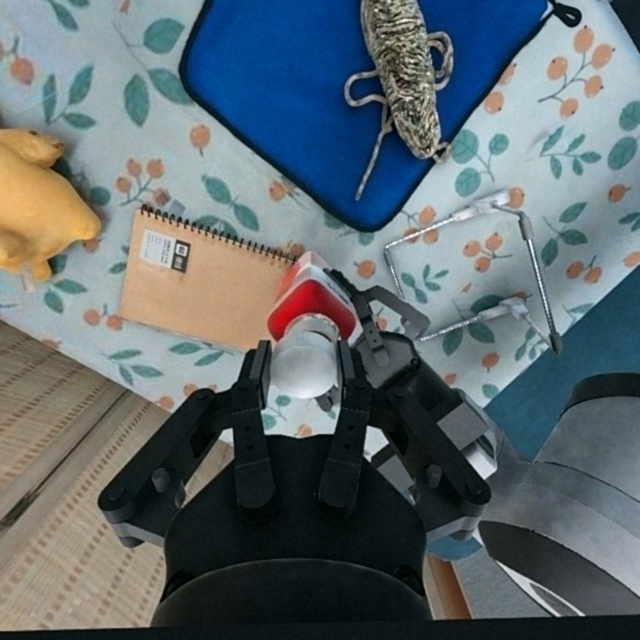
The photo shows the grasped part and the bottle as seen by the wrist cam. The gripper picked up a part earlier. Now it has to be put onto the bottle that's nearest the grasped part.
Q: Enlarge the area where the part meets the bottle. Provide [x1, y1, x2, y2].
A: [240, 290, 350, 400]
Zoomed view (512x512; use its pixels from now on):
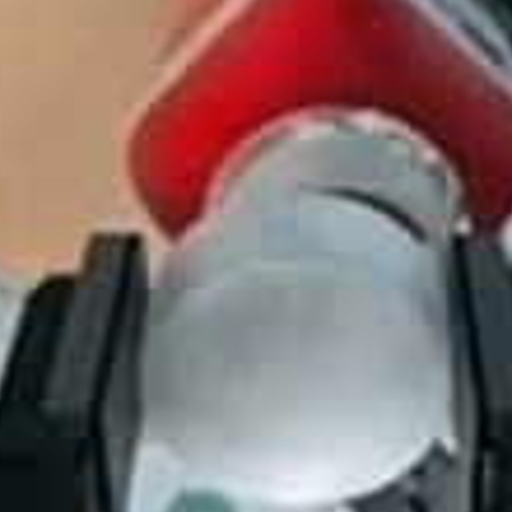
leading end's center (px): x=299, y=314
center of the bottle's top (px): x=336, y=286
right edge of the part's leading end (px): x=447, y=315
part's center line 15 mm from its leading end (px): x=296, y=387
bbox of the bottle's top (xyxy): [220, 180, 452, 386]
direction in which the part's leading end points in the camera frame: [-0.02, -0.52, 0.85]
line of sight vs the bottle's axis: 27°
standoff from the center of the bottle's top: 8 mm
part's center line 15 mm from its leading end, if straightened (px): x=297, y=371
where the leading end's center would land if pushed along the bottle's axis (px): x=299, y=289

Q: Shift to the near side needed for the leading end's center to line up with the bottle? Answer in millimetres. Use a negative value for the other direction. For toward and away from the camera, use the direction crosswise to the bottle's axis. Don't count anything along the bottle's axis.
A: +1

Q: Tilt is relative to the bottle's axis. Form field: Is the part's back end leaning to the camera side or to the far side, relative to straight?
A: The back end leans 10° to the far side.

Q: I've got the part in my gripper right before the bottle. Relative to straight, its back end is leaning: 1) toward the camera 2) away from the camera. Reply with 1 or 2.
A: 2

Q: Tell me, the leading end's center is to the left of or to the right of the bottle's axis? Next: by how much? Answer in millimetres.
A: left, 5 mm

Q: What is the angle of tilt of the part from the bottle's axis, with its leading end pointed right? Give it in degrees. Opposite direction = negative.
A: +1
